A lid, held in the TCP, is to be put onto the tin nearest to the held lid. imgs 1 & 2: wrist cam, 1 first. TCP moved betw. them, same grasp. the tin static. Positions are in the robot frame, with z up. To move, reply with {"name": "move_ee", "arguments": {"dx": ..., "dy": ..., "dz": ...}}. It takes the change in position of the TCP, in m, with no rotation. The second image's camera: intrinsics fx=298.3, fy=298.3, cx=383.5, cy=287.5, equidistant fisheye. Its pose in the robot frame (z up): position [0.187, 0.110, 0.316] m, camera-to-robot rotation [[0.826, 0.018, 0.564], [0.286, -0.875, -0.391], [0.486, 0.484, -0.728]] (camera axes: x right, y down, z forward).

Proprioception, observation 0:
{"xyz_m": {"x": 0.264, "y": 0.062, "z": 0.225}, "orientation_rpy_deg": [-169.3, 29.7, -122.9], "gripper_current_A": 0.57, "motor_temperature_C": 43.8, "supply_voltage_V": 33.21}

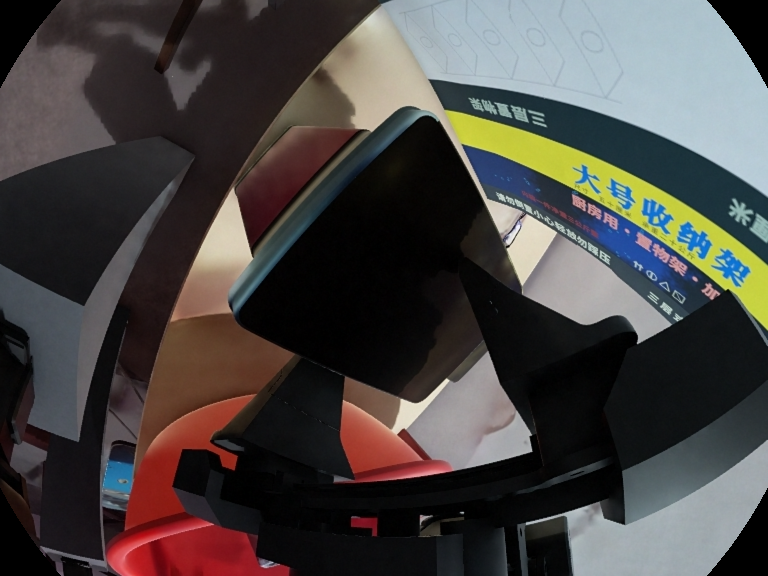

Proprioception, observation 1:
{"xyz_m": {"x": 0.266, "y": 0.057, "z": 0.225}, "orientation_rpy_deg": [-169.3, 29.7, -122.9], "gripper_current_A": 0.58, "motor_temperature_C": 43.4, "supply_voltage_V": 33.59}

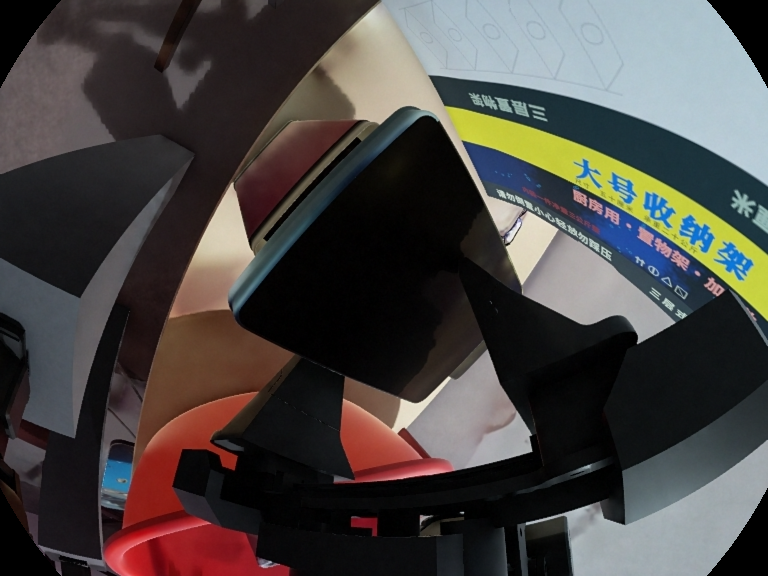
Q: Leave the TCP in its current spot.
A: {"name": "move_ee", "arguments": {"dx": 0.000, "dy": 0.000, "dz": 0.000}}
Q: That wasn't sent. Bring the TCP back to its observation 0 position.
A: {"name": "move_ee", "arguments": {"dx": -0.002, "dy": 0.005, "dz": 0.000}}
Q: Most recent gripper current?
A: 0.58 A
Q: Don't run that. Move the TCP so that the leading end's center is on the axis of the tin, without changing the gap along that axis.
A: {"name": "move_ee", "arguments": {"dx": 0.013, "dy": -0.001, "dz": 0.000}}
